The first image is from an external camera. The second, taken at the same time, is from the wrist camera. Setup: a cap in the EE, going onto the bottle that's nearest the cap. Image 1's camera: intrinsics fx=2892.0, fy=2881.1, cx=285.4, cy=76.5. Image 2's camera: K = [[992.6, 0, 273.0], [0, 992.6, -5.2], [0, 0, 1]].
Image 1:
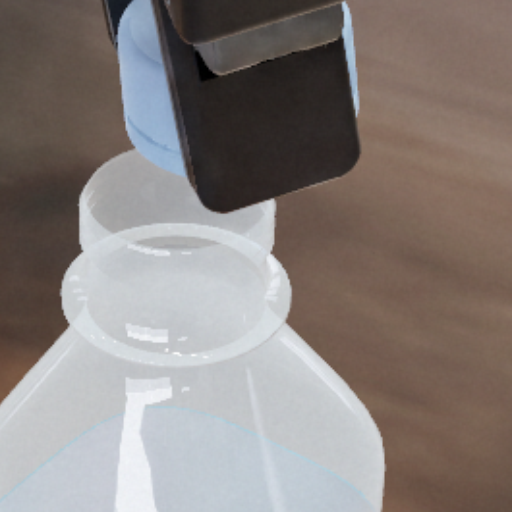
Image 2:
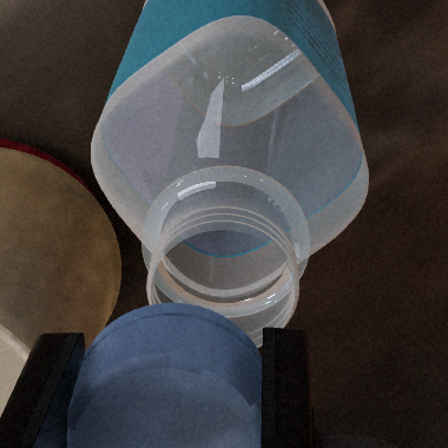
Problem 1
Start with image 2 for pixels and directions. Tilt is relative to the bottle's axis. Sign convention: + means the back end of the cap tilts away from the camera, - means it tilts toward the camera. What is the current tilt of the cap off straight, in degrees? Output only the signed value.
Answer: -6
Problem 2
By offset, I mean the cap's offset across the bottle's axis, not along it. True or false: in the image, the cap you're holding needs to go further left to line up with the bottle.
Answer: False
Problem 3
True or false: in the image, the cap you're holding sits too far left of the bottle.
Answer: True
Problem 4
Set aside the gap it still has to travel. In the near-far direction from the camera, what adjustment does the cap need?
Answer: Move it nearer the camera.
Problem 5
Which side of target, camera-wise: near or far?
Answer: Far.
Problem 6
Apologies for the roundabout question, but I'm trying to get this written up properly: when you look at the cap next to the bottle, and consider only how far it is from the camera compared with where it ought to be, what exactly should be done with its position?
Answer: Move it closer to the camera
